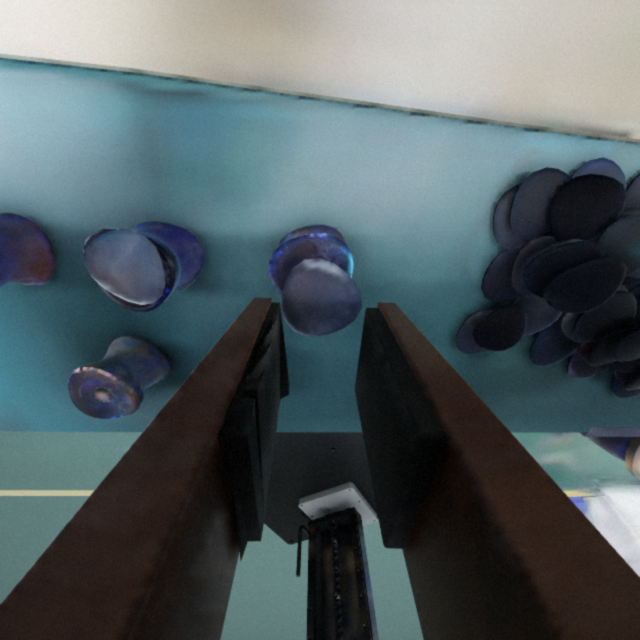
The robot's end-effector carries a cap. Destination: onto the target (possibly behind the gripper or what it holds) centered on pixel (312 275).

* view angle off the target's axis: 16°
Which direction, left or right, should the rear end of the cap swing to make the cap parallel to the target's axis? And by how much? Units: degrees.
0°
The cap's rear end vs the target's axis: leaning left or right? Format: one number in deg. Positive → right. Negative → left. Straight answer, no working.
0
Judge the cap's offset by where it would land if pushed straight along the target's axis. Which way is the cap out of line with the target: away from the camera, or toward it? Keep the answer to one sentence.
It is out of line away from the camera.
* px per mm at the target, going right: 3.7
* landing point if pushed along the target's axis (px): [319, 288]
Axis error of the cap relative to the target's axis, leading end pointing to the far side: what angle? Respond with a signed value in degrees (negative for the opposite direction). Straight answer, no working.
4
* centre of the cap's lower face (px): [320, 299]
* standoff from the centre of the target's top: 8.2 mm
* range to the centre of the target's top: 7.1 cm
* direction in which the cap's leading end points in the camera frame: [-0.02, -0.37, 0.93]
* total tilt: 4°
